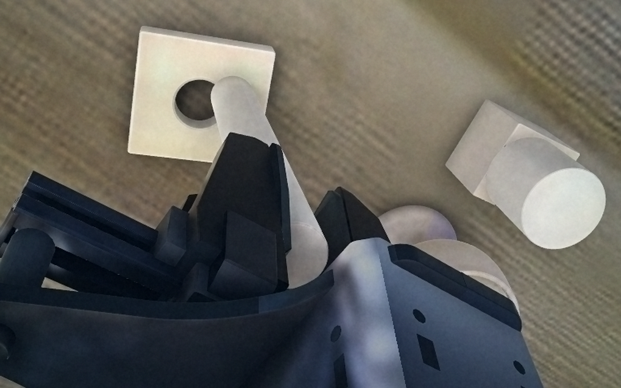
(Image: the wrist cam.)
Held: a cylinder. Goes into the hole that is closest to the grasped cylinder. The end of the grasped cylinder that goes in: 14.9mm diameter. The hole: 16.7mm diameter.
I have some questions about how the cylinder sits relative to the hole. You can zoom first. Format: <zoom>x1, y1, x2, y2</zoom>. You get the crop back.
<zoom>110, 0, 310, 200</zoom>
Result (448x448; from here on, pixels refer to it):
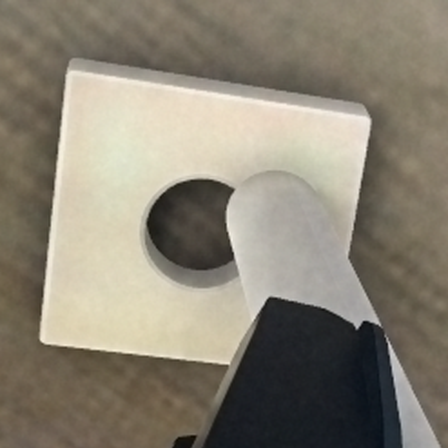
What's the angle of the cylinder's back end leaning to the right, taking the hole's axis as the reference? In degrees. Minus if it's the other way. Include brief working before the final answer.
Leading end at [274, 217]
30 mm back along its center line: [292, 276]
If it were straight, that would be at [289, 278]
The difference has a component of 3.4 px to the right
At about 7.37 px/mm, that's 3.4 / 7.37 = 0.5 mm
Its back end leans asin(0.5 / 30) = 1° that way, so its leading end points to the left
Answer: 1
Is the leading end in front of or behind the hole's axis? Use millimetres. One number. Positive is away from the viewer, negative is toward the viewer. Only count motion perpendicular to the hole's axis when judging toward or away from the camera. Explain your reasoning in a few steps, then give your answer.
Leading end at [274, 217], hole at [202, 234]
Gap along the axis ≈ 1.0 mm
Pushed straight in, it lands at [274, 215]
Its miss has a component of 8.0 px toward the viewer
Scale that way ≈ 6.33 px/mm
Offset = 8.0 / 6.33 = 1.3 mm
Answer: -1.3
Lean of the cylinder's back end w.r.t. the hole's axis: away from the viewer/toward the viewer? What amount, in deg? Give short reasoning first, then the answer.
If it were straight, the cylinder would be seen about 17° from end-on
It's seen about 16° from end-on
Its back end leans 17 - 16 = 1° toward the viewer, so its leading end points away from the viewer
Answer: 1° toward
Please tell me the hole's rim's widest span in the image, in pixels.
114
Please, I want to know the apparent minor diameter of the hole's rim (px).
108
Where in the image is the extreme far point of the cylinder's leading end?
[282, 263]
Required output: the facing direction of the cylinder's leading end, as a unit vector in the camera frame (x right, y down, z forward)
[-0.18, -0.39, 0.90]
